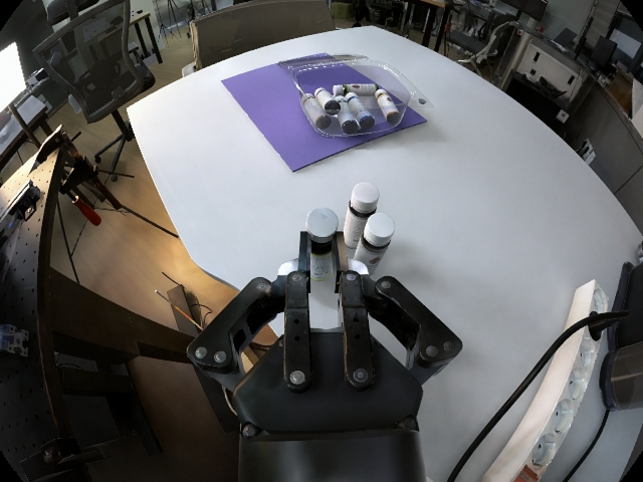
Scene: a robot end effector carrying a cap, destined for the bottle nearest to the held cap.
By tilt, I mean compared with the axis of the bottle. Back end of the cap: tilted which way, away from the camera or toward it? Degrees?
Toward the camera, 14°
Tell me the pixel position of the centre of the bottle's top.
(320, 234)
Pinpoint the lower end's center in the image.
(321, 228)
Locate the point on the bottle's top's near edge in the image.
(320, 244)
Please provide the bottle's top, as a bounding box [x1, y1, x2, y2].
[309, 224, 331, 244]
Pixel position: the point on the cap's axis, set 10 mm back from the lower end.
(322, 223)
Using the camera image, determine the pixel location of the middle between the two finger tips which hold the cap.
(321, 241)
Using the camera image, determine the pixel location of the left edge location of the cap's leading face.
(305, 227)
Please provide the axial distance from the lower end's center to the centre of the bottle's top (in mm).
8 mm
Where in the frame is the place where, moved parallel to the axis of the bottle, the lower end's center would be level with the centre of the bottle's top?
(321, 233)
